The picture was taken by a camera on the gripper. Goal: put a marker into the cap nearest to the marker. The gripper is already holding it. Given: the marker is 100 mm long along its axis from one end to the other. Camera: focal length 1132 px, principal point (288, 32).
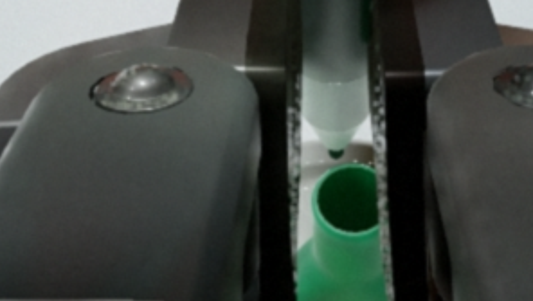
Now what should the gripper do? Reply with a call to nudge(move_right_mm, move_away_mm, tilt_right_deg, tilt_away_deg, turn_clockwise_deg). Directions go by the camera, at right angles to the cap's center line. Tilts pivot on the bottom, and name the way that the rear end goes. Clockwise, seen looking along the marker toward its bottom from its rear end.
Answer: nudge(2.2, 2.2, 0, 1, 0)
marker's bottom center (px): (336, 160)
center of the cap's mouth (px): (353, 199)
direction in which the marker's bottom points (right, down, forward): [0.04, 0.57, 0.82]
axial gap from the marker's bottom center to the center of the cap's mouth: 1.41 cm
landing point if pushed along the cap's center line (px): (336, 214)
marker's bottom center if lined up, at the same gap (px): (354, 144)
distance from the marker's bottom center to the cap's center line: 0.31 cm
